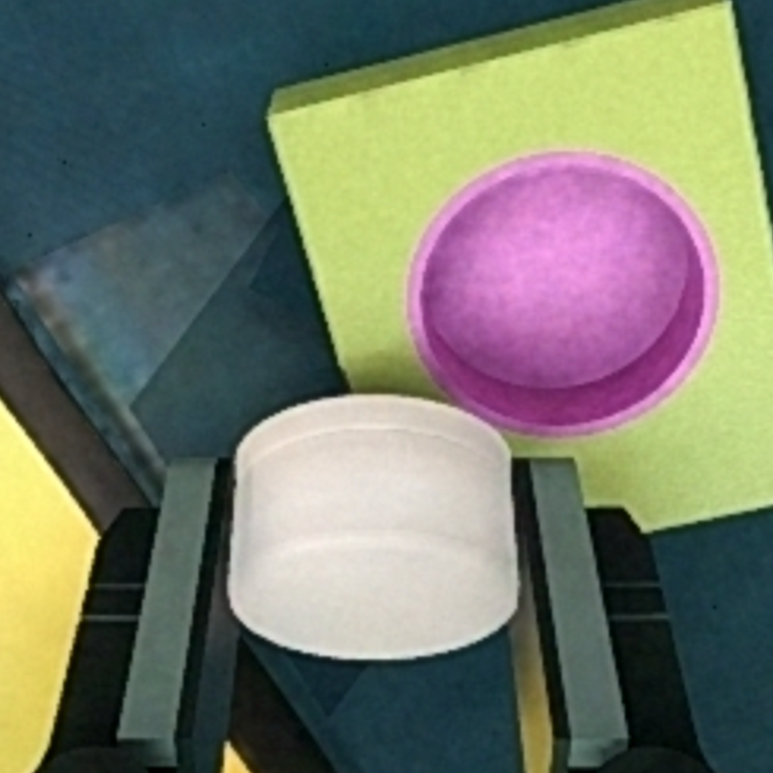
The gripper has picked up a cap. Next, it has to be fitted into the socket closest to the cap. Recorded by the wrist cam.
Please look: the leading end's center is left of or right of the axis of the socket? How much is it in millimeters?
24.5 mm left
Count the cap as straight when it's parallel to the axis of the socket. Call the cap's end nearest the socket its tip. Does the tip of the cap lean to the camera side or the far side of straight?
It leans to the camera side, by 30.8°.
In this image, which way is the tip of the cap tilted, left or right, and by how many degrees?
Right, 3.2 degrees
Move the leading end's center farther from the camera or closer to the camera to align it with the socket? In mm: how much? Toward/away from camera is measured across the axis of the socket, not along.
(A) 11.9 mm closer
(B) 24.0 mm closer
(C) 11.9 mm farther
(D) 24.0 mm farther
A
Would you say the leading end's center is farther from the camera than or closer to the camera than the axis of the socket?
Farther
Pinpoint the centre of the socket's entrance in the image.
(562, 299)
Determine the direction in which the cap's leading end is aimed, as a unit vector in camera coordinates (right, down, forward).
[0.00, -0.77, 0.64]
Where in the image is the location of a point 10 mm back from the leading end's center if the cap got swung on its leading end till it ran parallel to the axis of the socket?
(372, 514)
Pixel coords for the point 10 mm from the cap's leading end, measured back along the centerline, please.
(373, 547)
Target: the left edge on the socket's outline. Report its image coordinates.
(421, 315)
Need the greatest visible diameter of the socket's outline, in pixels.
285
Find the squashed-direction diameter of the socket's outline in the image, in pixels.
258
